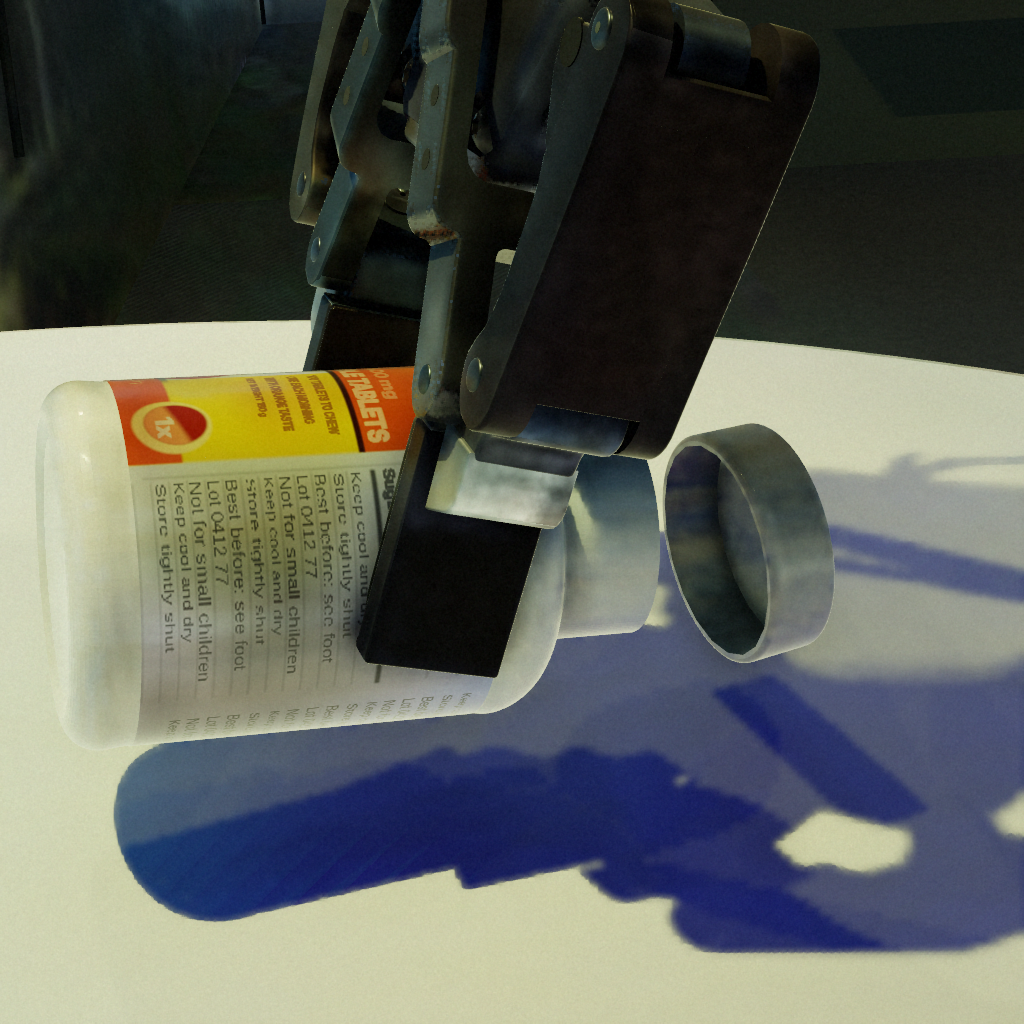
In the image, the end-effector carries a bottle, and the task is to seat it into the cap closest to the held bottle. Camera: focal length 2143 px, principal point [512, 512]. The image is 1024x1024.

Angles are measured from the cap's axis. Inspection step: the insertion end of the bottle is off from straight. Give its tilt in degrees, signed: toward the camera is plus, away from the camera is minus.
2°

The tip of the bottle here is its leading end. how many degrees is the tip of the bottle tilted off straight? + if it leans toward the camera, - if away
+2°

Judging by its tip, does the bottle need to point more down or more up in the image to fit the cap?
up

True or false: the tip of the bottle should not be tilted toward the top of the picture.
False

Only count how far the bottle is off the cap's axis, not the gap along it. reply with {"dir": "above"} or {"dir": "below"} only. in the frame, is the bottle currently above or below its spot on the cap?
{"dir": "above"}

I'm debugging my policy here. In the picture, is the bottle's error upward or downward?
Upward

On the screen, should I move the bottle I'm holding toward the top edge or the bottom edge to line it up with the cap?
bottom

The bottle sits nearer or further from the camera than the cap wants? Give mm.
Nearer, 6.2 mm.

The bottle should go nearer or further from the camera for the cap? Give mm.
Further, 6.2 mm.
